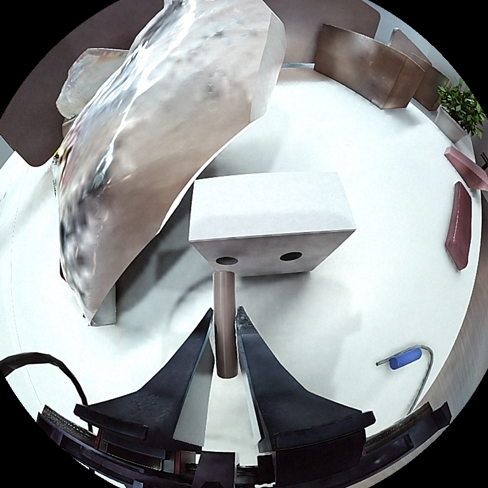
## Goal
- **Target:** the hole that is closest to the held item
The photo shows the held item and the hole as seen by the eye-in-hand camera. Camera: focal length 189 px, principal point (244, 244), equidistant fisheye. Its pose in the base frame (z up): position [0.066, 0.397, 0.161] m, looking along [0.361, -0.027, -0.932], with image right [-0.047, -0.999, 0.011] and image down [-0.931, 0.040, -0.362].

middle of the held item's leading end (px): (224, 272)
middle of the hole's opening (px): (226, 261)
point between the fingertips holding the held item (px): (225, 315)
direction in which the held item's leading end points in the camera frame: [-0.04, -0.96, 0.29]
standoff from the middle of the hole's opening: 9.7 mm
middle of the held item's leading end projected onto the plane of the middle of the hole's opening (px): (223, 256)
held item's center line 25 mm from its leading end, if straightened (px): (225, 318)
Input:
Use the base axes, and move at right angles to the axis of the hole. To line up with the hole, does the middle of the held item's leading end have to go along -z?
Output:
yes
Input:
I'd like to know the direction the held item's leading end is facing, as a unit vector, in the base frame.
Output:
[1.00, -0.01, 0.07]
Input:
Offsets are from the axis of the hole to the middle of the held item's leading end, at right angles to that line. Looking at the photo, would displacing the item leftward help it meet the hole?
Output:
No
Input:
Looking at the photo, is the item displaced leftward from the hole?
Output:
Yes
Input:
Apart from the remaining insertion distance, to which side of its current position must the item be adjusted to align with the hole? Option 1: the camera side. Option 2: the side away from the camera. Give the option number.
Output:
2
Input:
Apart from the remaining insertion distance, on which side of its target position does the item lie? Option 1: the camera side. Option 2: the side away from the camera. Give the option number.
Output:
1
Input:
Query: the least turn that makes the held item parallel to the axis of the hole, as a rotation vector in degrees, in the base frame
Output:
[0, 4, 0]
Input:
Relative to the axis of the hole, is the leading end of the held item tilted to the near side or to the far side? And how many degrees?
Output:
4° to the near side
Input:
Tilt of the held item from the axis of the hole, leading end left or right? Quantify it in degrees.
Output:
0°
